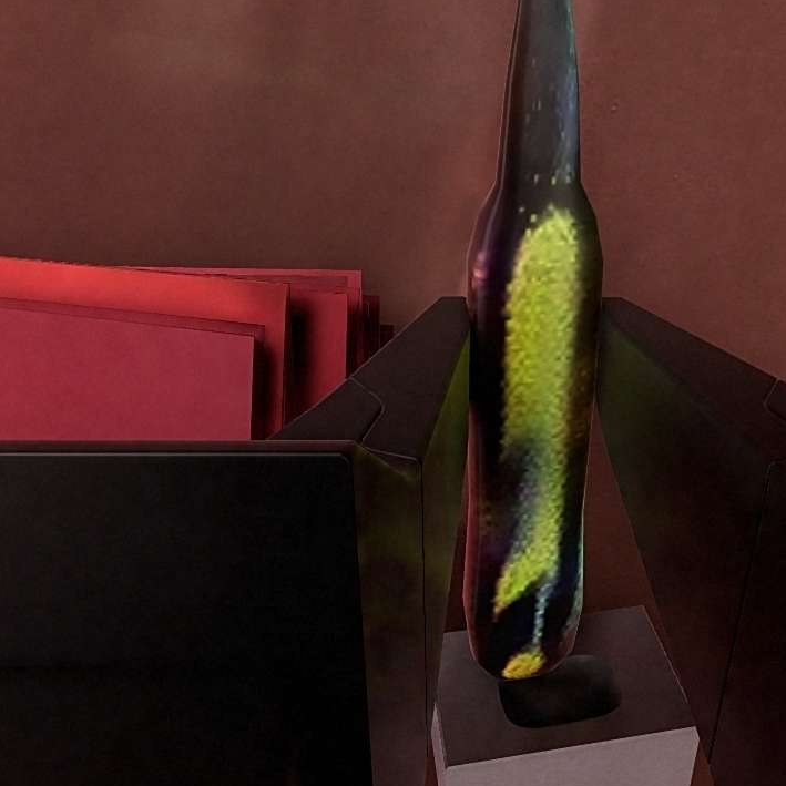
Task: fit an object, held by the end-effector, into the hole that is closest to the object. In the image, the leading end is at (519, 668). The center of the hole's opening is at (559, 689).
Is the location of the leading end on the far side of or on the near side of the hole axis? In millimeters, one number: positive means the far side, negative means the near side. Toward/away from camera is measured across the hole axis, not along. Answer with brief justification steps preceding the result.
Leading end at (519, 668), hole at (559, 689)
Gap along the axis ≈ 3.7 mm
Pushed straight in, it lands at (518, 682)
Its miss has a component of 1.0 px to the far side
Scale that way ≈ 5.3 px/mm
Offset = 1.0 / 5.3 = 0.2 mm
Final answer: 0.2
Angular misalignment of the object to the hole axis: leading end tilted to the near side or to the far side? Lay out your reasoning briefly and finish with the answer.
If it were straight, the object would be seen about 37° from end-on
It's seen about 41° from end-on
Its rear end leans 41 - 37 = 4° to the far side, so its leading end points to the near side
Final answer: Near side
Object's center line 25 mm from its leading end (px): (524, 554)
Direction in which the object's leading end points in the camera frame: [0.01, 0.93, 0.36]
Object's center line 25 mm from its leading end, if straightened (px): (523, 561)
